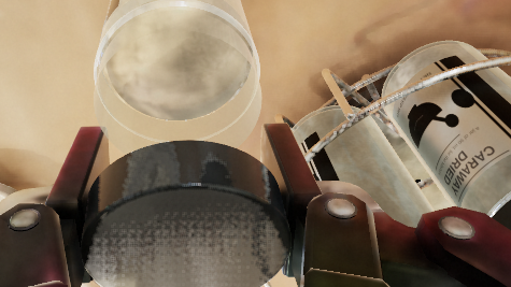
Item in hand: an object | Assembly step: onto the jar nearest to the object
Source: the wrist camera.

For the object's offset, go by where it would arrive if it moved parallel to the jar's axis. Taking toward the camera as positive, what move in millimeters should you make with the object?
18.4 mm
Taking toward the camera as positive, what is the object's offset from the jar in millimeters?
-18.4 mm
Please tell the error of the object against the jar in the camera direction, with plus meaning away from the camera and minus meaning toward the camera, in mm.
+18.4 mm
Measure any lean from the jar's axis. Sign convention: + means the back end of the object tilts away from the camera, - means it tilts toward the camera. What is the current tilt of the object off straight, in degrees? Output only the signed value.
+4
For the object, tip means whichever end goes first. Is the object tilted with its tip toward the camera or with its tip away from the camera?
It's tilted 4° with its tip toward the camera.
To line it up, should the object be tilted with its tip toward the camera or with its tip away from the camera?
Tilt it 4° with its tip away from the camera.
